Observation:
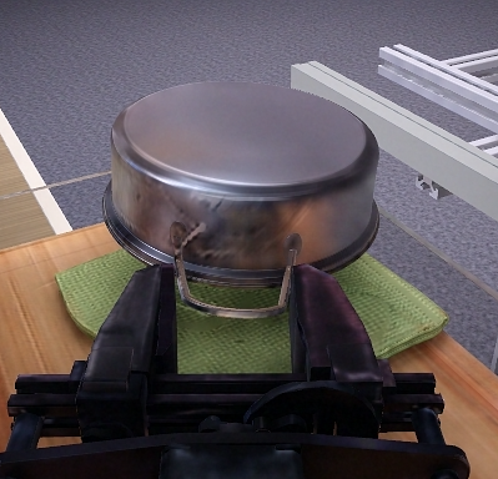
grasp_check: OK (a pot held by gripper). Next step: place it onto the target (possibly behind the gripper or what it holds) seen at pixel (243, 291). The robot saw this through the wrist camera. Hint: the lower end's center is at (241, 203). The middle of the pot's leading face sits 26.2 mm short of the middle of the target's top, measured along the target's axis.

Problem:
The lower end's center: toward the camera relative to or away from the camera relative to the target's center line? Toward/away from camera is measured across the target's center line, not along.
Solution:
away

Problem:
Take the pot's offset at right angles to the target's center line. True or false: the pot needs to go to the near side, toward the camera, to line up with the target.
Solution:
True

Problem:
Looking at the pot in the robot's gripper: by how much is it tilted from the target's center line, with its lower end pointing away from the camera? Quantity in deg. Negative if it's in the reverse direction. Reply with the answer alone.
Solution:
0.8
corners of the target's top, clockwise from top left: (43, 271), (286, 190), (460, 312), (171, 460)
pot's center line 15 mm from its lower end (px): (244, 166)
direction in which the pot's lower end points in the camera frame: [-0.09, 0.83, 0.55]
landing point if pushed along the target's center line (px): (243, 264)
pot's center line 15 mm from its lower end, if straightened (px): (240, 165)
